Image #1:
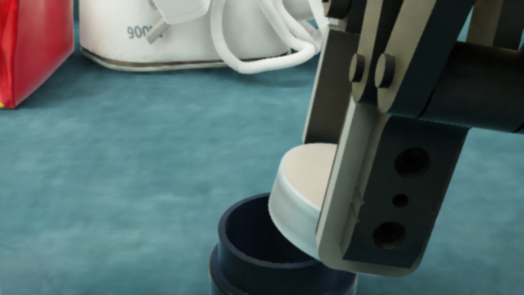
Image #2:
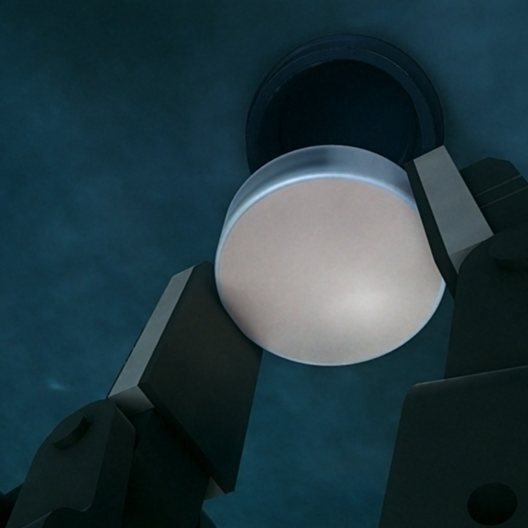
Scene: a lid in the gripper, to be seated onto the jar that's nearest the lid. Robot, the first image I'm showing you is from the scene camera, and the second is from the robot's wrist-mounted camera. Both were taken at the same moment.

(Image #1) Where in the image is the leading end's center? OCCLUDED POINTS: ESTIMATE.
(344, 222)

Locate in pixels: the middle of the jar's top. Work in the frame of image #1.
(283, 226)

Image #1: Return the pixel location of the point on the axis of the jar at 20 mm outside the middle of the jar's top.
(285, 161)

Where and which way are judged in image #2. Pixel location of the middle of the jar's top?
(337, 147)

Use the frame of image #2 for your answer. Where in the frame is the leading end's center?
(327, 245)

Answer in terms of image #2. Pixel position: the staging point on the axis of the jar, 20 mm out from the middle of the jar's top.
(326, 166)

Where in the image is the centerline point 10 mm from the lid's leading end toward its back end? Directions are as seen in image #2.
(328, 273)

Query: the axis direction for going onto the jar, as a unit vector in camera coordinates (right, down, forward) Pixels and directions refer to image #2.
[0.20, -0.33, 0.92]

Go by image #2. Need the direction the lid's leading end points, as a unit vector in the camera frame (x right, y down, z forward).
[0.07, -0.53, 0.84]

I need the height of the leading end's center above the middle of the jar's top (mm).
7.1

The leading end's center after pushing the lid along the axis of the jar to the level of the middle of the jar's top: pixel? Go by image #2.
(331, 234)

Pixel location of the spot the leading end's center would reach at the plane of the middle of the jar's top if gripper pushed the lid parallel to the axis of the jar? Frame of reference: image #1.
(342, 245)

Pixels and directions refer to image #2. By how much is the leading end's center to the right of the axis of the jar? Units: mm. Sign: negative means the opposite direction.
-0.5

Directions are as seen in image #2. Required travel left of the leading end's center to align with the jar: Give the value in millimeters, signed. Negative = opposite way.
-0.5

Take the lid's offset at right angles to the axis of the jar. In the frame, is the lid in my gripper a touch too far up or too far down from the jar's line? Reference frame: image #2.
down

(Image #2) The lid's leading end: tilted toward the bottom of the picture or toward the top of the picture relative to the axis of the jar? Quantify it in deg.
12° up

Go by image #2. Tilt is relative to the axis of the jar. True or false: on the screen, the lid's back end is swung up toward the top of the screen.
False

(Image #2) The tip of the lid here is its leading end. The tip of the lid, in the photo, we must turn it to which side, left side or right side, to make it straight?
right

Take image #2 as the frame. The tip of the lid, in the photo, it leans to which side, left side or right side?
left

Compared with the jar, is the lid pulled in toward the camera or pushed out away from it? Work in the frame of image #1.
Pulled in

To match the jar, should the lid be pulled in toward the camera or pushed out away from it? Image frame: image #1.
Pushed out
